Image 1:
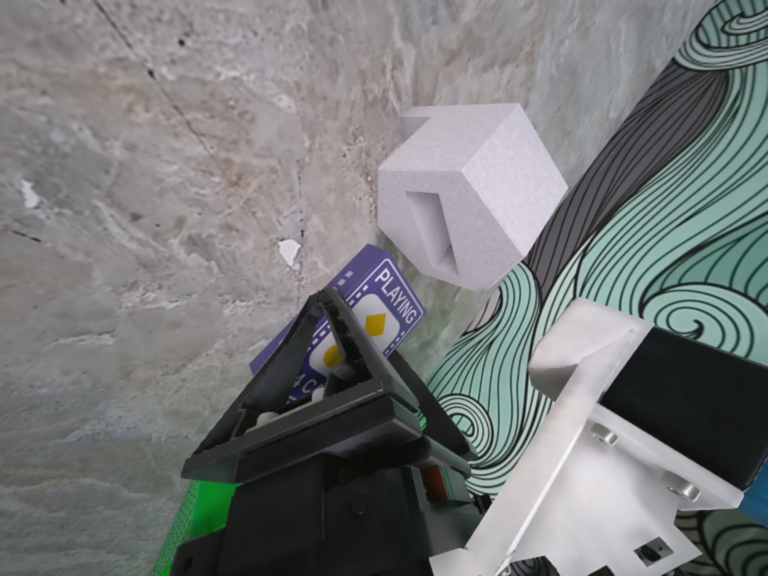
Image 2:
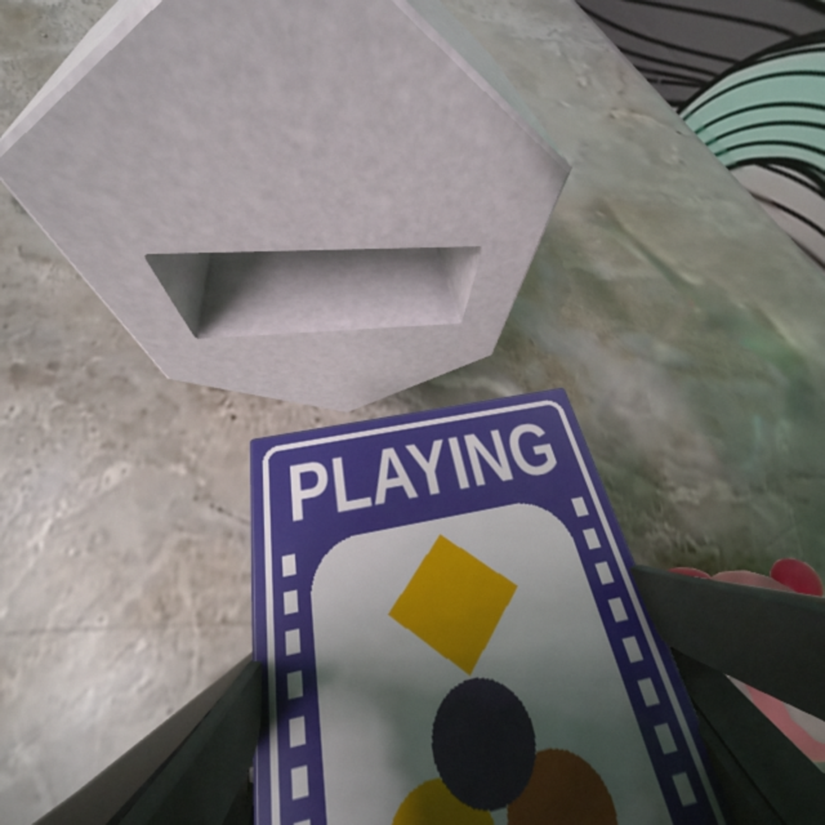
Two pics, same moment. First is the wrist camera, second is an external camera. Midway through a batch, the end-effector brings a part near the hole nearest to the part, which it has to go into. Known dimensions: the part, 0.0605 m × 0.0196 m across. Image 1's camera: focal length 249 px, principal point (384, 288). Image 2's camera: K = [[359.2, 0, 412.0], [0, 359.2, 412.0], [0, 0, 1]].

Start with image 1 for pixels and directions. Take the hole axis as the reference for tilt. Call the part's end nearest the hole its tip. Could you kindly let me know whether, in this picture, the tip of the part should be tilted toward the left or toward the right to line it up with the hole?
The tip should be tilted toward the left.
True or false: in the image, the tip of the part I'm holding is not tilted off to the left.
True
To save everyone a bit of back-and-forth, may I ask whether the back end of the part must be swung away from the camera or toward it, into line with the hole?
Toward
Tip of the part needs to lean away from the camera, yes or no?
Yes
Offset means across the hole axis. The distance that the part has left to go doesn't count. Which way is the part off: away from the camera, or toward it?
away
